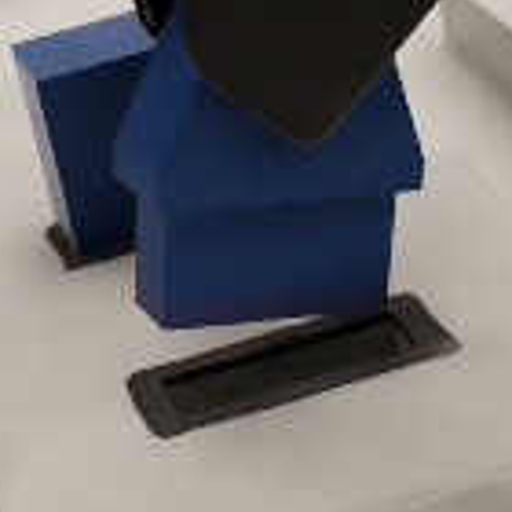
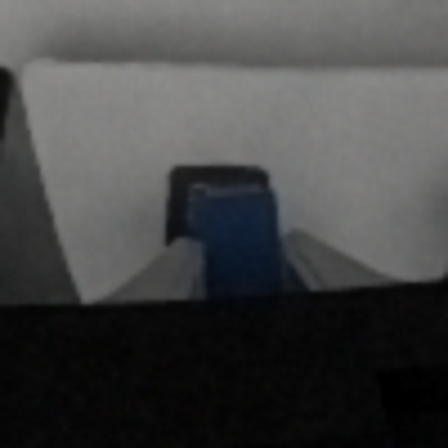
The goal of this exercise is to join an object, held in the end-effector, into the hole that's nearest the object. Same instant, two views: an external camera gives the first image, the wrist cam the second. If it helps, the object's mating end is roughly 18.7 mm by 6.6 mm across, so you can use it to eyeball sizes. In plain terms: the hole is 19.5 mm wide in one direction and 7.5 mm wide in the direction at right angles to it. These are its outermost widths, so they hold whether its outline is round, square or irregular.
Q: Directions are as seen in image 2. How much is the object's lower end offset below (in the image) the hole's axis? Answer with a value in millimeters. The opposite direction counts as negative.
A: -0.5
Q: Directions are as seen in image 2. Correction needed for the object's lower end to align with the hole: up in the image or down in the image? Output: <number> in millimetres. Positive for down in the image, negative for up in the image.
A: 0.5
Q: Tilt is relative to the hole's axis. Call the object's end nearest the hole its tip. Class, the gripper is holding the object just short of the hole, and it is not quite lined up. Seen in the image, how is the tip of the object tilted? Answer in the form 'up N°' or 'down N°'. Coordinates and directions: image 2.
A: up 14.7°
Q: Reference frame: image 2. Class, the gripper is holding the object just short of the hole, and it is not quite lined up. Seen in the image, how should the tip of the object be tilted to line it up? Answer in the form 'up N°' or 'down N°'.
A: down 14.7°
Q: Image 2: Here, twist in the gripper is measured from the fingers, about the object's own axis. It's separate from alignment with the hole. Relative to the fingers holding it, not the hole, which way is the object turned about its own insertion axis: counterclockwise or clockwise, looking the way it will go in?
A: Counterclockwise
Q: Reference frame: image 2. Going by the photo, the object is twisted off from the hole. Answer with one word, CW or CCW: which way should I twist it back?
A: CW
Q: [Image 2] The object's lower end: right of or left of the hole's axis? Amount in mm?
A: Right, 2.9 mm
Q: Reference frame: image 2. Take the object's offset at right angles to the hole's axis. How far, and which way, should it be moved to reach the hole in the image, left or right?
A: 2.9 mm left
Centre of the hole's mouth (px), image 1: (287, 363)
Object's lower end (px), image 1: (261, 305)
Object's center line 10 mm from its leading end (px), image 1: (267, 179)
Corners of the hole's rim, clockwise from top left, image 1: (157, 380), (391, 310), (421, 346), (179, 420)
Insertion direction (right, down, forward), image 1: [0.19, 0.82, 0.54]
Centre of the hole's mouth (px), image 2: (216, 263)
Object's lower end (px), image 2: (240, 259)
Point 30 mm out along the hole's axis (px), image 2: (214, 267)
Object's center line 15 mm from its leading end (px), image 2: (244, 295)
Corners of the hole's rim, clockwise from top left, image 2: (187, 184), (249, 186), (245, 341), (182, 340)
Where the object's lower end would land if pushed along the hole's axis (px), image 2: (240, 259)
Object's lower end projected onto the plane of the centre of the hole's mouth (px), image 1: (271, 351)
